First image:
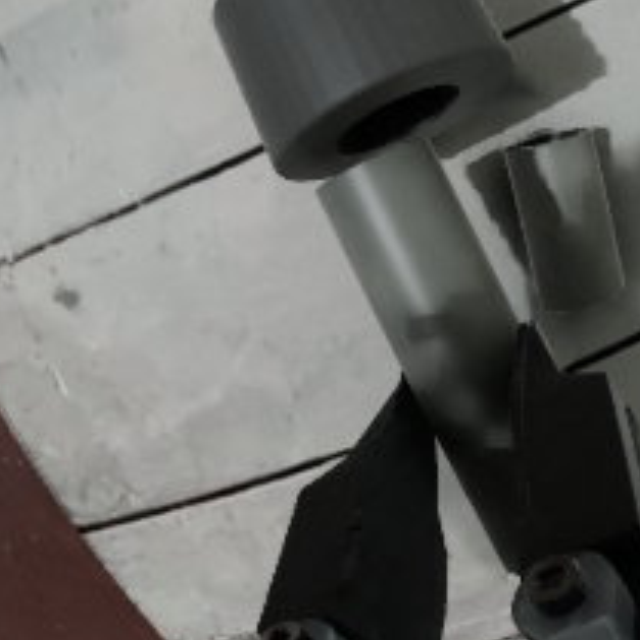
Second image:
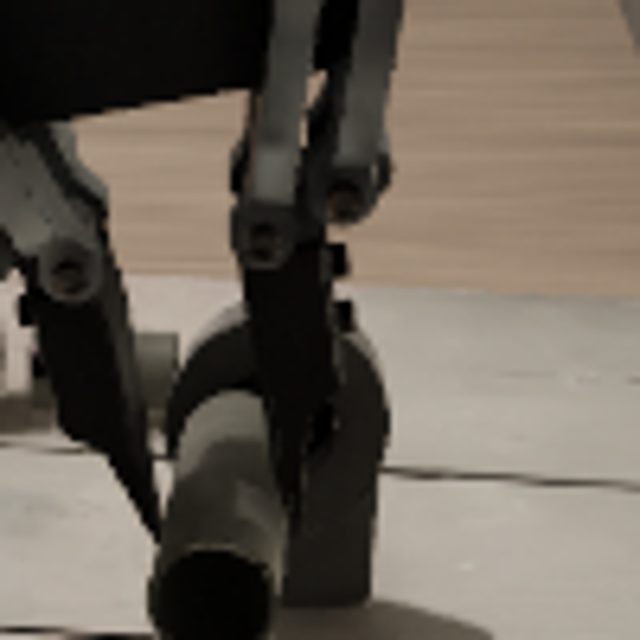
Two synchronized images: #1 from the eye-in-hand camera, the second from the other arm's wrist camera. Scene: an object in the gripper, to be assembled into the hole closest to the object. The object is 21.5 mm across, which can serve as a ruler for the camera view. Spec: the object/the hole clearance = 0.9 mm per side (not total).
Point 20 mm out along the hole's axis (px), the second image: (272, 450)
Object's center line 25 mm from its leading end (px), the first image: (435, 295)
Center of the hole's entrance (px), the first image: (398, 121)
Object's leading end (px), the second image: (236, 445)
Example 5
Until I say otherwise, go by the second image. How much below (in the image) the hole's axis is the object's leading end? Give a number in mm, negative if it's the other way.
2.7
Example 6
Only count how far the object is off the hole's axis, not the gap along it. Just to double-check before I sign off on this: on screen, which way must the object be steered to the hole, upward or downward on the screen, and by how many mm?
Upward, 2.7 mm
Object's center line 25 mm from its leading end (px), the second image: (229, 490)
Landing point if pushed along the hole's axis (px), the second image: (237, 441)
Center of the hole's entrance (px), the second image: (275, 429)
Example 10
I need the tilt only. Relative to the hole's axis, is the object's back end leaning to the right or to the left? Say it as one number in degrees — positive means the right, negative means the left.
0
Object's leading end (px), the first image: (371, 164)
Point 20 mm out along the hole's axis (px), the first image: (450, 227)
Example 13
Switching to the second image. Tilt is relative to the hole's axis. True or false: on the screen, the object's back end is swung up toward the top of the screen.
False
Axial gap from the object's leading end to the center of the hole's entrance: 4.0 mm
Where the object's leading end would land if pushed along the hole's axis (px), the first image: (361, 144)
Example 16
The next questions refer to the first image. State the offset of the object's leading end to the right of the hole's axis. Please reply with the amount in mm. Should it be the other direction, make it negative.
-7.3
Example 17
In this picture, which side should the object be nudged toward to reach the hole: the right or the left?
It should be nudged toward the right.
